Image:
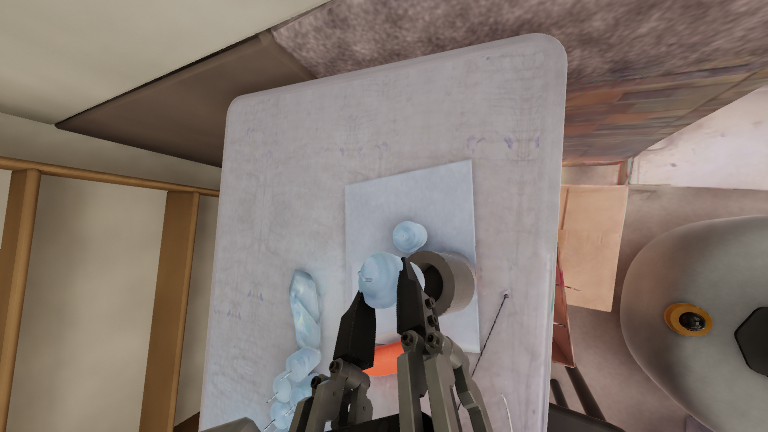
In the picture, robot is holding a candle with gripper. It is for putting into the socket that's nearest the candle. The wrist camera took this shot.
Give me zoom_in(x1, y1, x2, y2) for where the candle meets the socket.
zoom_in(310, 200, 470, 360)
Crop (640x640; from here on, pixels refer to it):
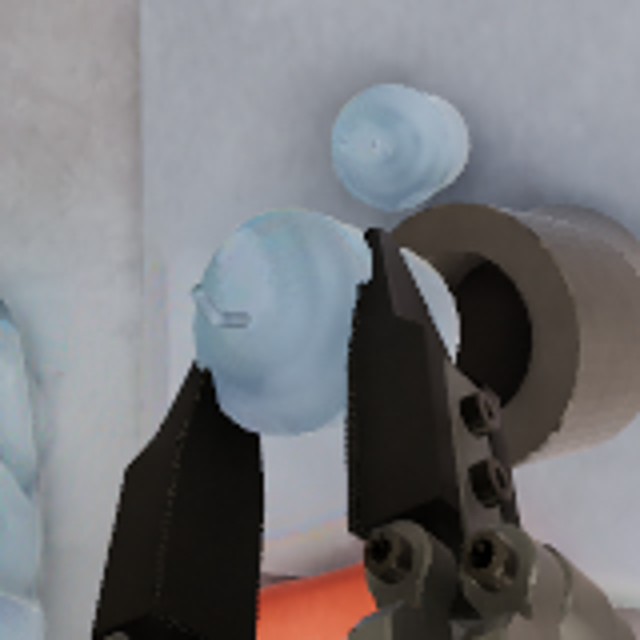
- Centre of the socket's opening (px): (456, 333)
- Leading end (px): (386, 329)
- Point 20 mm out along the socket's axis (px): (409, 334)
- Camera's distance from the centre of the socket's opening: 22.3 cm
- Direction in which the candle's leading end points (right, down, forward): [0.54, 0.29, 0.79]
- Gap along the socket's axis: 32.6 mm
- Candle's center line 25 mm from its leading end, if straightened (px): (310, 330)
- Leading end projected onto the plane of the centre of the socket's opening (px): (466, 328)
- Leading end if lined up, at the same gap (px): (376, 334)

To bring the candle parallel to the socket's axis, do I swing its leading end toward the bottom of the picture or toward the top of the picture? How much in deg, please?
Up, 3 deg

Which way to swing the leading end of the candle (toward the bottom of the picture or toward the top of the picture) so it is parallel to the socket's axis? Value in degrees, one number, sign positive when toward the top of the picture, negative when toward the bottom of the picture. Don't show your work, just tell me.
3

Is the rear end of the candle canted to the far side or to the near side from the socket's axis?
Near side
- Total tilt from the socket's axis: 8 deg
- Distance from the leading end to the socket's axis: 2.9 mm
